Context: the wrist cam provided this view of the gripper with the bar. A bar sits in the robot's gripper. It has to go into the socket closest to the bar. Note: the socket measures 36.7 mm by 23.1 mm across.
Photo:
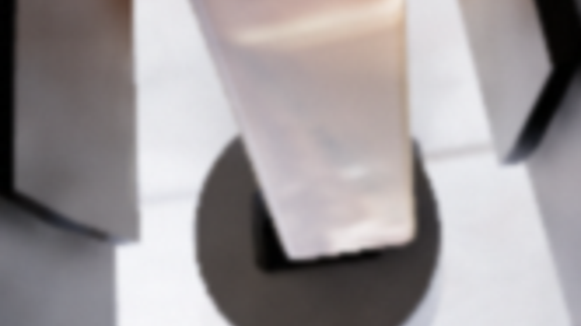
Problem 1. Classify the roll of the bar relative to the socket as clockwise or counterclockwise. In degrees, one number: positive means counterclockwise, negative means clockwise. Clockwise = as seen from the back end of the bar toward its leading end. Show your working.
Across its leading end, its midline runs from (280, 219) to (408, 199)
Matched to the socket, that would run from (280, 217) to (409, 201)
So it's rolled about 2° counterclockwise
Answer: 2
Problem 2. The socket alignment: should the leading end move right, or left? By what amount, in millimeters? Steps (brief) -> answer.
Leading end at (344, 209), socket at (314, 224)
Gap along the axis ≈ 14.0 mm
Pushed straight in, it lands at (348, 224)
Its miss has a component of 32.0 px right
Scale that way ≈ 3.48 px/mm
Offset = 32.0 / 3.48 = 9.2 mm
Answer: 9.2 mm left
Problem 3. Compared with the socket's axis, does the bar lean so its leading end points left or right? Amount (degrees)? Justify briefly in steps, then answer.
Leading end at (344, 209)
50 mm back along its center line: (331, 148)
If it were straight, that would be at (326, 145)
The difference has a component of 4.3 px right
At about 4.15 px/mm, that's 4.3 / 4.15 = 1.0 mm
Its back end leans asin(1.0 / 50) = 1° that way, so its leading end points left
Answer: 1° left
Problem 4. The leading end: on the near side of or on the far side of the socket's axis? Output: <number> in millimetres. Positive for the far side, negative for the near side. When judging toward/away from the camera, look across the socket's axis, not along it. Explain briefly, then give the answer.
Leading end at (344, 209), socket at (314, 224)
Gap along the axis ≈ 14.0 mm
Pushed straight in, it lands at (348, 224)
Its miss has a component of 11.2 px to the near side
Scale that way ≈ 3.6 px/mm
Offset = 11.2 / 3.6 = 3.1 mm
Answer: -3.1
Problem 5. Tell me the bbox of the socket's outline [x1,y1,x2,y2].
[248, 175, 384, 274]
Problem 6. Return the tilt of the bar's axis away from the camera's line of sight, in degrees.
16
